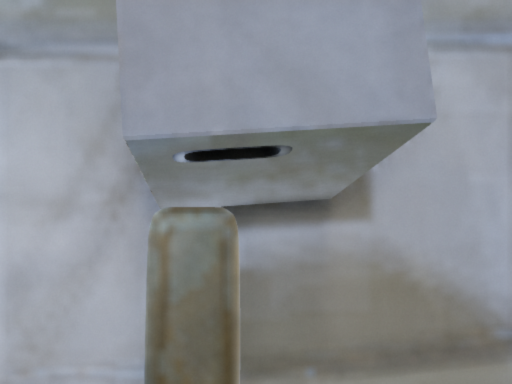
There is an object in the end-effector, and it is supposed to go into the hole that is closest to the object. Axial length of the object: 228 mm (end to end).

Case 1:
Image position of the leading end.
[194, 207]

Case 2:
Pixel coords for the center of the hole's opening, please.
[232, 154]

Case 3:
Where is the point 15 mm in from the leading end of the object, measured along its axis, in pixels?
[193, 301]

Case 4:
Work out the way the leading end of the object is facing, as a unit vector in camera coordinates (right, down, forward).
[0.00, -0.98, 0.17]

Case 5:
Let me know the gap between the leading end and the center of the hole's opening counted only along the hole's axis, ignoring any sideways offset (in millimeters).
10 mm

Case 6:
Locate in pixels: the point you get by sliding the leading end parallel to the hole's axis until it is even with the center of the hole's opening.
[190, 147]

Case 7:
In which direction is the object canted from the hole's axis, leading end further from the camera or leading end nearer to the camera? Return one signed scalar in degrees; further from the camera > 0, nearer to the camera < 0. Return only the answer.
0

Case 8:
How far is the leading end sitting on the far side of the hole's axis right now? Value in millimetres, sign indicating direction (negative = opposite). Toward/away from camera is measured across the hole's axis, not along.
-7

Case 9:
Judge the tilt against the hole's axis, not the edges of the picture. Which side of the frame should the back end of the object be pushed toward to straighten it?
Right

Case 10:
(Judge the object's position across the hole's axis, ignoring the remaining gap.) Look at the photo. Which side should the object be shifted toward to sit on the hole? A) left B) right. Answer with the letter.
B

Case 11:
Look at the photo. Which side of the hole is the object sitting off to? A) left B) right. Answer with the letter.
A
